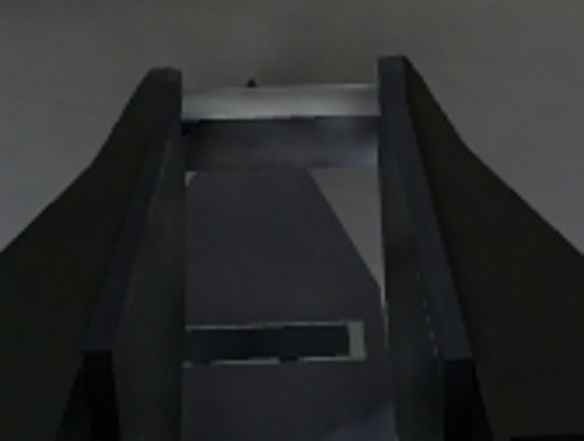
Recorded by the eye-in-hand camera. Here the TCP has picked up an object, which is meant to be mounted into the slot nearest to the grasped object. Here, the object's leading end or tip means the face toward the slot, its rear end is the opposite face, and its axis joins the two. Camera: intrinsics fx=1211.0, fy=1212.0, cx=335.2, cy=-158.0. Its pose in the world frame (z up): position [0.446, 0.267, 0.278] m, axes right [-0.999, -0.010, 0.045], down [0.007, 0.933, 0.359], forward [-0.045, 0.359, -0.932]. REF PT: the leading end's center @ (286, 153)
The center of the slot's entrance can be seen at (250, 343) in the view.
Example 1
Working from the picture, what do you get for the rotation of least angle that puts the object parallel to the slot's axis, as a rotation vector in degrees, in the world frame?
[14, 0, -1]
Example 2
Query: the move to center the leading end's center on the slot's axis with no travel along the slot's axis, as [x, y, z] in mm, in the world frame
[5.7, 0.0, 4.7]
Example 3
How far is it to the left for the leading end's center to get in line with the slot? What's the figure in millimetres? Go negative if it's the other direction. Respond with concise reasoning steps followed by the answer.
Leading end at (286, 153), slot at (250, 343)
Gap along the axis ≈ 32.0 mm
Pushed straight in, it lands at (287, 320)
Its miss has a component of 36.6 px to the right
Scale that way ≈ 6.3 px/mm
Offset = 36.6 / 6.3 = 5.8 mm
=> 5.8
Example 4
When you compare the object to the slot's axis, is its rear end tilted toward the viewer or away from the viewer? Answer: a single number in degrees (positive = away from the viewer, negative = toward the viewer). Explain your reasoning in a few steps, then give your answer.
If it were straight, the object would be seen about 55° from end-on
It's seen about 41° from end-on
Its rear end leans 55 - 41 = 14° toward the viewer, so its leading end points away from the viewer
=> -14
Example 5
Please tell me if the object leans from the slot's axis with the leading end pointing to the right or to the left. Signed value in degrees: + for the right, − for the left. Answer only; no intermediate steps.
1
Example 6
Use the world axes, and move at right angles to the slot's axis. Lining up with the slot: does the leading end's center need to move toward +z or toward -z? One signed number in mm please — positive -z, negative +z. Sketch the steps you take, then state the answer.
Move to the right ≈ -5.8 mm, along [-1.00, 0.00, -0.02]
Move away from the viewer ≈ -4.6 mm, along [0.02, 0.00, -1.00]
z: -5.8 × -0.02 + -4.6 × -1.0 = 4.7 mm
=> -4.7
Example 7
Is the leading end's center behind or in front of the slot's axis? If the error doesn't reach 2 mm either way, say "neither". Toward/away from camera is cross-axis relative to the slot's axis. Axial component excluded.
behind
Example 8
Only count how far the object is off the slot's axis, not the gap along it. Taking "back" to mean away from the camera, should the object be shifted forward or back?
forward
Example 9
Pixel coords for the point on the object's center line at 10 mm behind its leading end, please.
(285, 107)
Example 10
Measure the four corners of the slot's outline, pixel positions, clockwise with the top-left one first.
(152, 331), (348, 323), (351, 356), (149, 364)
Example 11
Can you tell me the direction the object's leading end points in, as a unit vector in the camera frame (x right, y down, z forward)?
[-0.01, 0.82, 0.57]
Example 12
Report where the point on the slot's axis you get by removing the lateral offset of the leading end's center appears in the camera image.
(247, 173)
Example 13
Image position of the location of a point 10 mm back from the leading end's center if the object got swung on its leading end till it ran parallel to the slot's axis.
(285, 96)
